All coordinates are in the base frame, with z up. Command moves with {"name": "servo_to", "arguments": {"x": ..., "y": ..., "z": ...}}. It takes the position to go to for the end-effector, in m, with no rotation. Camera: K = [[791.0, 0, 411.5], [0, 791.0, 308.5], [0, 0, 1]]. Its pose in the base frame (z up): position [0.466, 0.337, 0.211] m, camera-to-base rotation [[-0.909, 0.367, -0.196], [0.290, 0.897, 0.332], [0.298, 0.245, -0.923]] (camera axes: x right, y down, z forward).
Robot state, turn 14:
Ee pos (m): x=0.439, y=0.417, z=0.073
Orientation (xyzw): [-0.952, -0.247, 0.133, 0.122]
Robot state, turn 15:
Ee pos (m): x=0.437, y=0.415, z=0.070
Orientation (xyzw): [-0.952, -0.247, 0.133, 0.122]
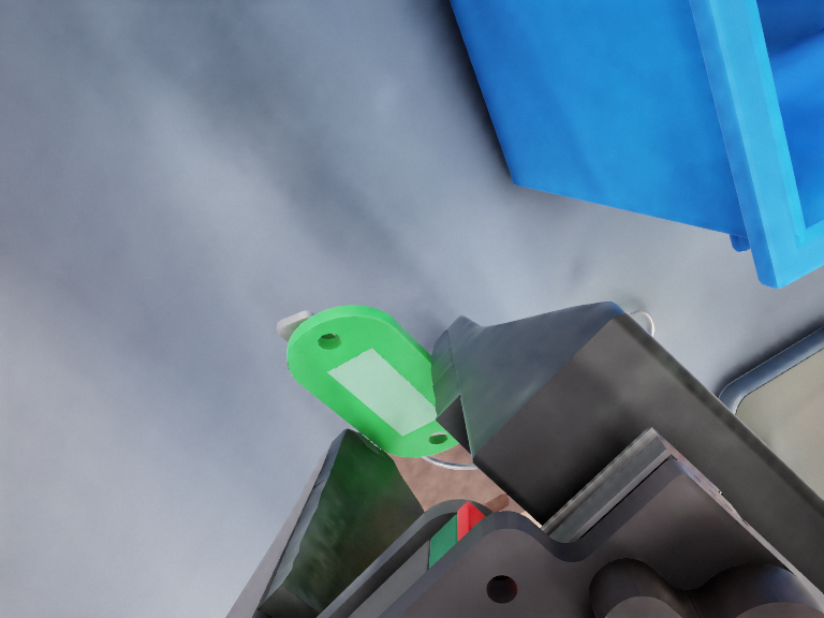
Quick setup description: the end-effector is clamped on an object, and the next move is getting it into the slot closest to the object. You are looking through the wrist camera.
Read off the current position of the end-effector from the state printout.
x=0.437, y=0.415, z=0.070
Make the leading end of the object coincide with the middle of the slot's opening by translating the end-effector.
{"name": "servo_to", "arguments": {"x": 0.440, "y": 0.431, "z": 0.064}}
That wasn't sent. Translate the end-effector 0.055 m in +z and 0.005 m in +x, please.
{"name": "servo_to", "arguments": {"x": 0.442, "y": 0.415, "z": 0.125}}
